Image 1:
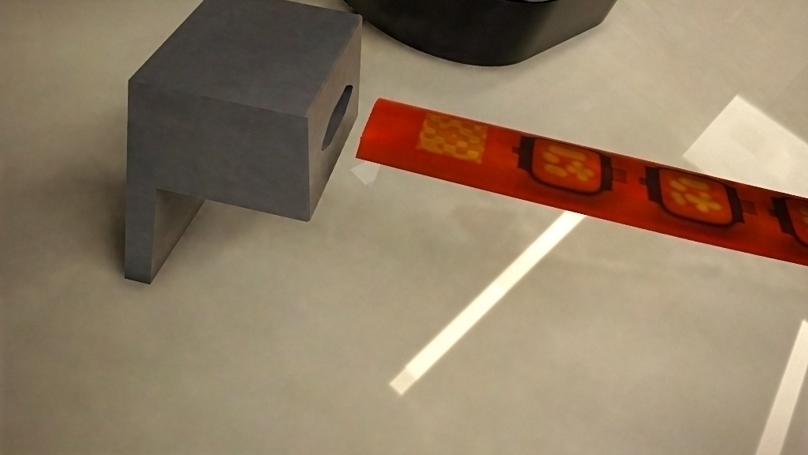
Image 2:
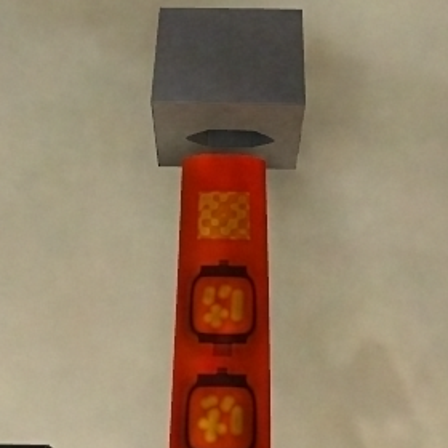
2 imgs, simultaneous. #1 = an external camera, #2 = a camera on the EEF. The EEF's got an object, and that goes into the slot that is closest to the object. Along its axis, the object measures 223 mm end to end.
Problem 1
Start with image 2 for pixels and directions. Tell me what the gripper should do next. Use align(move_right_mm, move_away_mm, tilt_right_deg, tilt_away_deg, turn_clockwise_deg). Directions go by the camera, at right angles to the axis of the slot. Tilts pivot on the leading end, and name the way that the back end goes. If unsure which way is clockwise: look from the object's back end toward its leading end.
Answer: align(1.6, 0.3, -1, -3, 0)

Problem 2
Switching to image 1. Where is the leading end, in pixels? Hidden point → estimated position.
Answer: (367, 124)

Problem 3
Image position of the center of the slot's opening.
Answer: (338, 114)

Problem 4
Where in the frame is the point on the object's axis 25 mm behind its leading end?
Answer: (479, 151)

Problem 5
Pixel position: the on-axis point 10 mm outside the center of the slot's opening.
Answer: (382, 124)

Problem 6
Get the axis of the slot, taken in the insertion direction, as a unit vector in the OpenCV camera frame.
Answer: [-0.97, -0.22, 0.08]

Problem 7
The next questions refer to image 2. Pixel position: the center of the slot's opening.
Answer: (230, 138)

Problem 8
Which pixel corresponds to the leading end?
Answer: (223, 158)

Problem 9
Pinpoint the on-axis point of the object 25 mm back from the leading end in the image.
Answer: (222, 241)

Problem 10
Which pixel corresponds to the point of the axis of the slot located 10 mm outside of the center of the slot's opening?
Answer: (229, 168)

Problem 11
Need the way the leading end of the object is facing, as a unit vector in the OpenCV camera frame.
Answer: [0.03, -0.89, 0.45]

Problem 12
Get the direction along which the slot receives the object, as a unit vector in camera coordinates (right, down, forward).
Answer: [0.04, -0.87, 0.50]

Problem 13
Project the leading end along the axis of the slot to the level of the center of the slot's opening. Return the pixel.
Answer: (224, 137)

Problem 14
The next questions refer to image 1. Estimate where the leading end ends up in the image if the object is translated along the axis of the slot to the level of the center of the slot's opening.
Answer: (336, 118)

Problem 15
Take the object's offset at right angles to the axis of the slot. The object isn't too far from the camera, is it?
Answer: No, it isn't.

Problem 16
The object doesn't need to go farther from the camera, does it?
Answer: Yes, it does.
